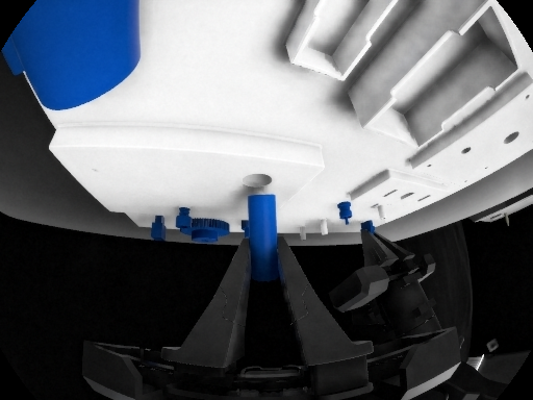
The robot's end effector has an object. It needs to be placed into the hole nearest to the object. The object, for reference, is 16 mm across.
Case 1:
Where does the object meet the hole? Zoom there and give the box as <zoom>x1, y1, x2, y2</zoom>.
<zoom>180, 140, 320, 280</zoom>
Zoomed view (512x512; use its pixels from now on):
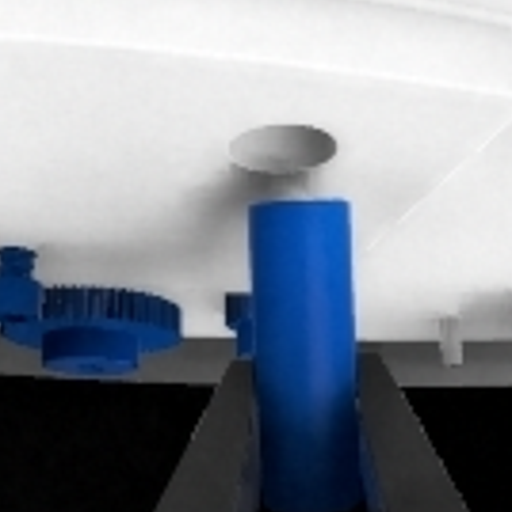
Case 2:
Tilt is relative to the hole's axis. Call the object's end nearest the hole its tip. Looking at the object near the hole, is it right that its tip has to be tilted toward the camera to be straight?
No
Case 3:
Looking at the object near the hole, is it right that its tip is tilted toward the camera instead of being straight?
Yes
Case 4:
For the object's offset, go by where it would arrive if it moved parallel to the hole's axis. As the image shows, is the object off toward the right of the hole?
Yes
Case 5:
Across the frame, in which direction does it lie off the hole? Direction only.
right
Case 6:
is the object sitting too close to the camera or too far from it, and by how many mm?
too far from the camera, 4.2 mm
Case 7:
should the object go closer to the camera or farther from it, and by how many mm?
closer to the camera, 4.2 mm
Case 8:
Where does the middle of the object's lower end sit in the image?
[298, 201]
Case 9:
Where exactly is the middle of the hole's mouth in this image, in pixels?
[282, 150]
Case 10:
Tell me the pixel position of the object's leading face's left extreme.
[246, 203]
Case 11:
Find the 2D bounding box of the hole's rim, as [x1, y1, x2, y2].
[228, 125, 336, 173]
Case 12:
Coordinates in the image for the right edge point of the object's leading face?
[349, 199]
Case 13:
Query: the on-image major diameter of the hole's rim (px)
109 px
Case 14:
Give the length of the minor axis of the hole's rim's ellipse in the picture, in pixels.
48 px
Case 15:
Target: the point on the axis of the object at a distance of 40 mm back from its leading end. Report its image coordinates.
[309, 449]
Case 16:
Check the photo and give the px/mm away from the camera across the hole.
2.8
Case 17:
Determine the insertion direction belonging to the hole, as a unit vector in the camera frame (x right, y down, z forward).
[-0.05, -0.93, 0.36]
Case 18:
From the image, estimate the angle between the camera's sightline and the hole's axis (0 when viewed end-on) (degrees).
64 degrees
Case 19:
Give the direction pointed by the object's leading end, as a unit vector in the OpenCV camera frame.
[-0.04, -1.00, 0.00]
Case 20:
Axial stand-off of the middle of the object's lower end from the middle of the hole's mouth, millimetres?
6.9 mm
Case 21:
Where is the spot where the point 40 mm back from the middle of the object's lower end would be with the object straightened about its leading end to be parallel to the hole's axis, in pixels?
[311, 460]
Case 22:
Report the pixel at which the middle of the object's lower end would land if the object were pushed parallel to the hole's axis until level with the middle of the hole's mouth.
[296, 161]
